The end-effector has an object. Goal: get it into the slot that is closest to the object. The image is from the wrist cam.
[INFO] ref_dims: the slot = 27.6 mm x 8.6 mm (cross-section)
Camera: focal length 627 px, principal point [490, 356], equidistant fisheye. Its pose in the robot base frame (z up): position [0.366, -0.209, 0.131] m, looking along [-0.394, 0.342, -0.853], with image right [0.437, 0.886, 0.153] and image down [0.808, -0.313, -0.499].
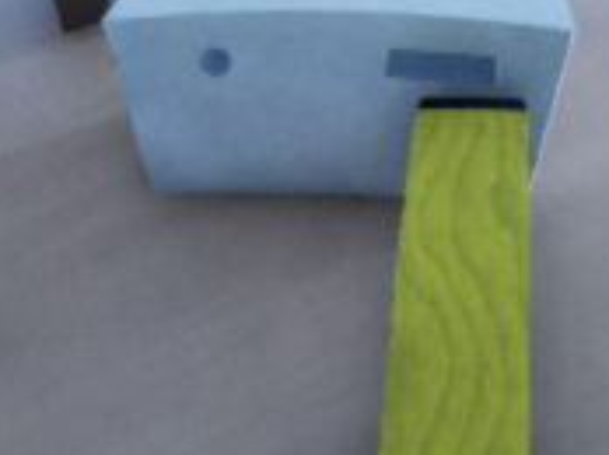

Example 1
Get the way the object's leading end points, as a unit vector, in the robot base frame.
[-0.88, 0.43, 0.20]

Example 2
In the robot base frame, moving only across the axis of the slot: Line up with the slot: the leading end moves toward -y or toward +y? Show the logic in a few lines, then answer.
Move to the right ≈ -6.9 mm, along [0.40, 0.91, 0.13]
Move further from the camera ≈ -6.0 mm, along [0.05, 0.12, -0.99]
y: -6.9 × 0.91 + -6.0 × 0.12 = -7.0 mm
Final answer: -y

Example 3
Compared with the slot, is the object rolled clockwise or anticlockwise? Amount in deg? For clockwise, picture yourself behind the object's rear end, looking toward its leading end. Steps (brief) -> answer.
Across its leading end, its midline runs from [421, 97] to [523, 99]
Matched to the slot, that would run from [421, 93] to [522, 104]
So it's rolled about 8° anticlockwise
Final answer: anticlockwise, 8 degrees

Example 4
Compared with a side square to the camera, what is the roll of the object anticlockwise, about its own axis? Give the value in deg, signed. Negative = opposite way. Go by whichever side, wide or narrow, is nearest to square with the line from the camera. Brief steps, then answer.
Across its leading end, its midline runs from [421, 97] to [523, 99]
Square to the camera, that would run from [421, 96] to [523, 101]
So it's rolled about 3° anticlockwise
Final answer: 3

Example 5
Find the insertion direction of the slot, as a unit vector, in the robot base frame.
[-0.92, 0.40, 0.00]

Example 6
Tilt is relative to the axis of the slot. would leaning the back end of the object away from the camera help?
no

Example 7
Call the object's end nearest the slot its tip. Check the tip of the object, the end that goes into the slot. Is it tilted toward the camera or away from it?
Toward the camera

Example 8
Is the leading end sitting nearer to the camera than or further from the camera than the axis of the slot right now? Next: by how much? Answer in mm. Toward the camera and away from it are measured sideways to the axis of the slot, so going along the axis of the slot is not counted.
further, 6.0 mm

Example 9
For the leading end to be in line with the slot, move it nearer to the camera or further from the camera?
nearer

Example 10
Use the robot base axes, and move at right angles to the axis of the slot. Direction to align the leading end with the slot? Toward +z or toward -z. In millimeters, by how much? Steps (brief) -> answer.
Move to the right ≈ -6.9 mm, along [0.40, 0.91, 0.13]
Move further from the camera ≈ -6.0 mm, along [0.05, 0.12, -0.99]
z: -6.9 × 0.13 + -6.0 × -0.99 = 5.0 mm
Final answer: +z, 5.0 mm

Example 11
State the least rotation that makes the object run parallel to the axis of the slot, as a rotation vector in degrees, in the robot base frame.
[-5, -10, 2]

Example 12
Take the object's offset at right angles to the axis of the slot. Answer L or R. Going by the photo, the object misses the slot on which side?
R

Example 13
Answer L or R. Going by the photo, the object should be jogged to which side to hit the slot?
L

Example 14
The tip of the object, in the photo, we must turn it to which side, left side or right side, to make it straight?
left

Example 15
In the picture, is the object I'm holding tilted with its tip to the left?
No

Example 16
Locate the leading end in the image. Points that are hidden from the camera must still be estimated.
[472, 98]

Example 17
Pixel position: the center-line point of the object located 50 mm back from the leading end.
[462, 285]

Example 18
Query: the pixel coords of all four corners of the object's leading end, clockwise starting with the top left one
[421, 95], [523, 97], [523, 102], [422, 100]

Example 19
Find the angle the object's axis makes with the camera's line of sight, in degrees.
47 degrees

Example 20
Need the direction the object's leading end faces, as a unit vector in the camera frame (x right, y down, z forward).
[0.03, -0.95, 0.33]

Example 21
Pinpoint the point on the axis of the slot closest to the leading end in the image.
[443, 78]
